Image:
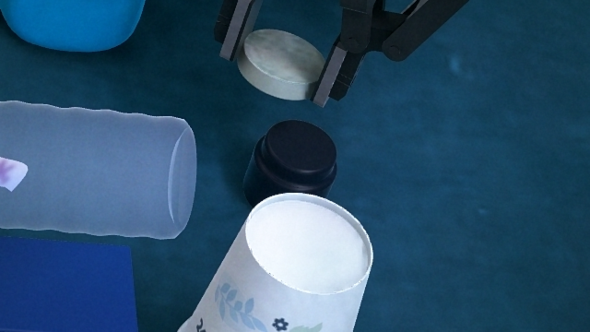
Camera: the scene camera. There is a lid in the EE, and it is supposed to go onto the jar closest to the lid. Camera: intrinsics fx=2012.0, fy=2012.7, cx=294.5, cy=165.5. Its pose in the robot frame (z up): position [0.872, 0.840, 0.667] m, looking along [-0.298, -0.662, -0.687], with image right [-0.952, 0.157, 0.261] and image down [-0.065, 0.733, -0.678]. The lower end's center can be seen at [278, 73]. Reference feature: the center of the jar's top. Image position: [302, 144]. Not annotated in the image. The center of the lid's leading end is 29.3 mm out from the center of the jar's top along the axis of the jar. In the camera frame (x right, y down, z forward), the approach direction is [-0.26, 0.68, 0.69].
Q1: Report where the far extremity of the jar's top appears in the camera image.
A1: [310, 121]
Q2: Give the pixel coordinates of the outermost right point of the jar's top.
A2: [337, 157]
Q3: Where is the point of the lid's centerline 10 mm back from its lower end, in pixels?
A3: [285, 55]
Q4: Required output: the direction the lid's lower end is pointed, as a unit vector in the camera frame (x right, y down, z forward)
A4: [-0.32, 0.75, 0.58]
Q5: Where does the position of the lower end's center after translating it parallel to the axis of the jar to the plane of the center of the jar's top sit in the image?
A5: [262, 117]
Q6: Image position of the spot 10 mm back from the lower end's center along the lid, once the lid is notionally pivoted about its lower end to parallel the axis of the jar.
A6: [284, 57]
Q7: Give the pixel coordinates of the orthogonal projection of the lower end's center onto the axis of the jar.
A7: [319, 100]
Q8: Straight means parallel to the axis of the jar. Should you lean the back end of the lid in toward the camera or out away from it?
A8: toward
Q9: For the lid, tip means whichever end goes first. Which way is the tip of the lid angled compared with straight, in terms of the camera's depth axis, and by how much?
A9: Toward the camera, 8°
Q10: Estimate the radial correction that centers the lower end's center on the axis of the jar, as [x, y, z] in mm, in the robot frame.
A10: [-16.8, 15.7, 0.0]
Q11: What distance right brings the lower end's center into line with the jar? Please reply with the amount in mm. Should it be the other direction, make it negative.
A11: 22
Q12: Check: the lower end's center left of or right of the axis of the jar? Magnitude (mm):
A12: Left, 22 mm
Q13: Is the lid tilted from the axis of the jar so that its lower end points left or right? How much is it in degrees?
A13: Left, 2°
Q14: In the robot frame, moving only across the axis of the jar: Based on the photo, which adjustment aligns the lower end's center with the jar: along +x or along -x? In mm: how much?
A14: -x, 17 mm
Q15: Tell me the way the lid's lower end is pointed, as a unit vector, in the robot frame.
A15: [0.09, 0.12, -0.99]
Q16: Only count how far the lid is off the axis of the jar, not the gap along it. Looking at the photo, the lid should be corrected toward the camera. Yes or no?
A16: Yes
